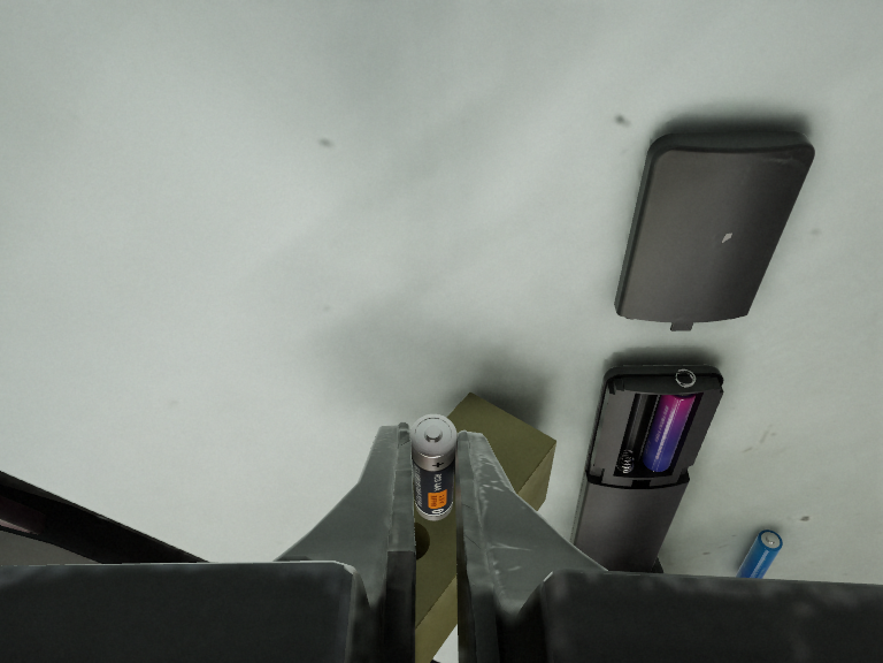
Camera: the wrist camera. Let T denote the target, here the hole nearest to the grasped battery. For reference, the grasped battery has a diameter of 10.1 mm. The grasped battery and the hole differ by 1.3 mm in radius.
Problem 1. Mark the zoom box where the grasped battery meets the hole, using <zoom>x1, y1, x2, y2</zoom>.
<zoom>310, 390, 560, 640</zoom>
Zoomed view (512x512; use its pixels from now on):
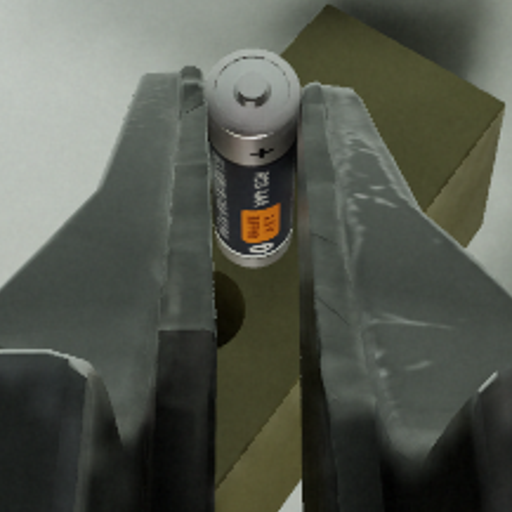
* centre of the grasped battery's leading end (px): (253, 230)
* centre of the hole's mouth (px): (200, 309)
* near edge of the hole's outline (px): (202, 352)
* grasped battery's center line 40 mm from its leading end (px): (252, 100)
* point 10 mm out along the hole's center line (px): (196, 274)
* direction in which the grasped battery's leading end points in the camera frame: [-0.01, 0.56, 0.83]
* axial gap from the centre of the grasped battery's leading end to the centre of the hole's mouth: 20.9 mm
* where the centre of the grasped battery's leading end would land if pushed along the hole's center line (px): (256, 307)
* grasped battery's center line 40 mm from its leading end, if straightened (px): (246, 40)
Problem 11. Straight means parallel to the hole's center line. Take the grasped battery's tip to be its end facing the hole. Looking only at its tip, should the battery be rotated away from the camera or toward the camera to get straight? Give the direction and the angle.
Toward the camera, 11°
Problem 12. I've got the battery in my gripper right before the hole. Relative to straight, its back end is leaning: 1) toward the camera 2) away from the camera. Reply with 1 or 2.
1
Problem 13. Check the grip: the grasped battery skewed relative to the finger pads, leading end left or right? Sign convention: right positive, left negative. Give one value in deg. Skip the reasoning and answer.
0
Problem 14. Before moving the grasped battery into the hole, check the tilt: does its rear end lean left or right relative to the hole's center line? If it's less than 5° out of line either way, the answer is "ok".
ok
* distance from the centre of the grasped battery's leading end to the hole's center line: 7.9 mm
